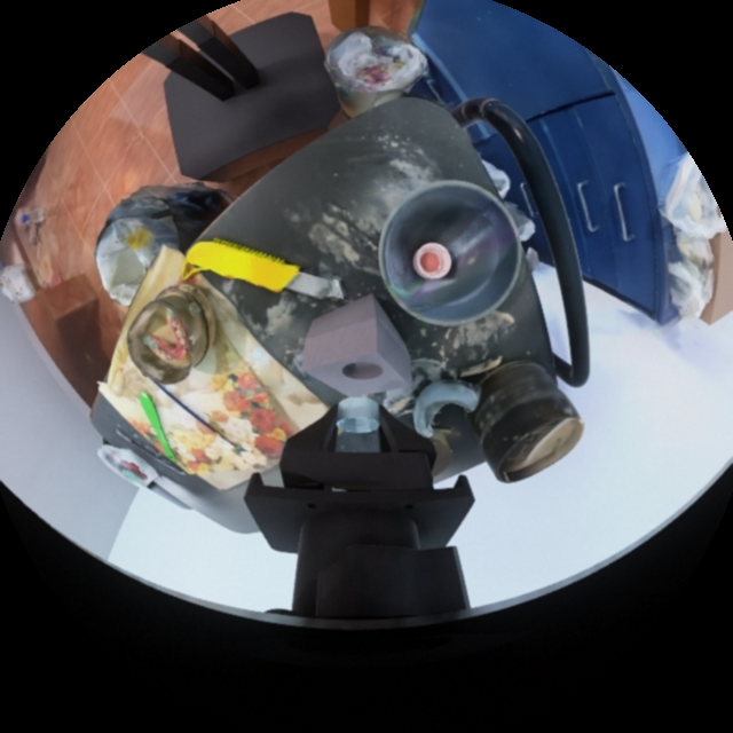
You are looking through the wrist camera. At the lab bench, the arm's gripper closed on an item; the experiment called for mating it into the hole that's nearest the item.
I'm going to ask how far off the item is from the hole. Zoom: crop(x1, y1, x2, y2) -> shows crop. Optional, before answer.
crop(270, 320, 400, 450)
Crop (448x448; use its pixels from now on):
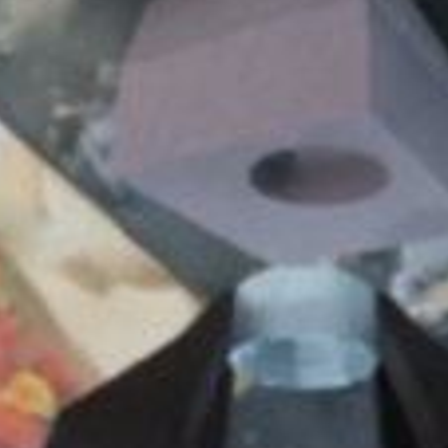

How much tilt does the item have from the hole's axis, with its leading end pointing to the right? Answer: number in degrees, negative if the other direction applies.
-0.5

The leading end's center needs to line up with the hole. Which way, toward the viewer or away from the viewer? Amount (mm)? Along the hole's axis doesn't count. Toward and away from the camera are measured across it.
Unclear from this view: somewhere between 3.0 mm away and 13.0 mm away. A closer look or another angle would help.

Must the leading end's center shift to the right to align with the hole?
Yes

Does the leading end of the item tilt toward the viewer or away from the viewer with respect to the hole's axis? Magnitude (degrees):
Away, 8.7°

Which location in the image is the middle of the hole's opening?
x=319, y=178

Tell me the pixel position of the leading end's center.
x=304, y=295

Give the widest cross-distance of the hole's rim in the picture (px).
143 px

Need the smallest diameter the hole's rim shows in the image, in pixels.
59 px

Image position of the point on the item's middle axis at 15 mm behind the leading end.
x=304, y=358

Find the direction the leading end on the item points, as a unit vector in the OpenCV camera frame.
[-0.01, -0.83, 0.56]

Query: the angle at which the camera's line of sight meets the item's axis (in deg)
64.1°

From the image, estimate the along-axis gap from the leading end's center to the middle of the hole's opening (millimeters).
30.8 mm

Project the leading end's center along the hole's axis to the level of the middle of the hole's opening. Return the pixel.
x=306, y=167

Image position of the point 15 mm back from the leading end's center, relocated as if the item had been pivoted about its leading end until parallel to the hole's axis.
x=303, y=361

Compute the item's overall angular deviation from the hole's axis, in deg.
8.7°
